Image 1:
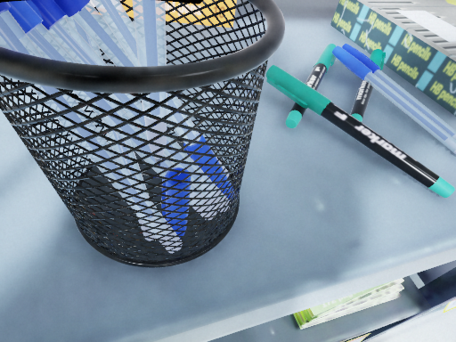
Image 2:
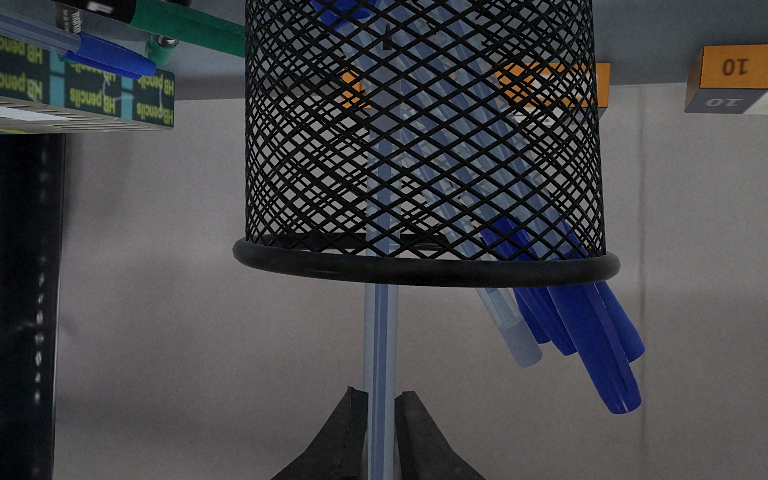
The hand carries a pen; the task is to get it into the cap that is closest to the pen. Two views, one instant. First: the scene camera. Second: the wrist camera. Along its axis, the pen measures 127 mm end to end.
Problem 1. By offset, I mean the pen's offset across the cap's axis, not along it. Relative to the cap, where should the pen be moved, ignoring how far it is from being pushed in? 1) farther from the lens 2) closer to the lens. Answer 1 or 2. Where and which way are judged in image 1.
2
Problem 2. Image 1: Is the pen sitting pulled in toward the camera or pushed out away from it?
Pushed out away from the camera, 3.3 mm.
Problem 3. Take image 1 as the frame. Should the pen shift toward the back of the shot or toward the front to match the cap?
Toward the front
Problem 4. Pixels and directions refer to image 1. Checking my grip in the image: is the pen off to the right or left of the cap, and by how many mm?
Left, 7.2 mm
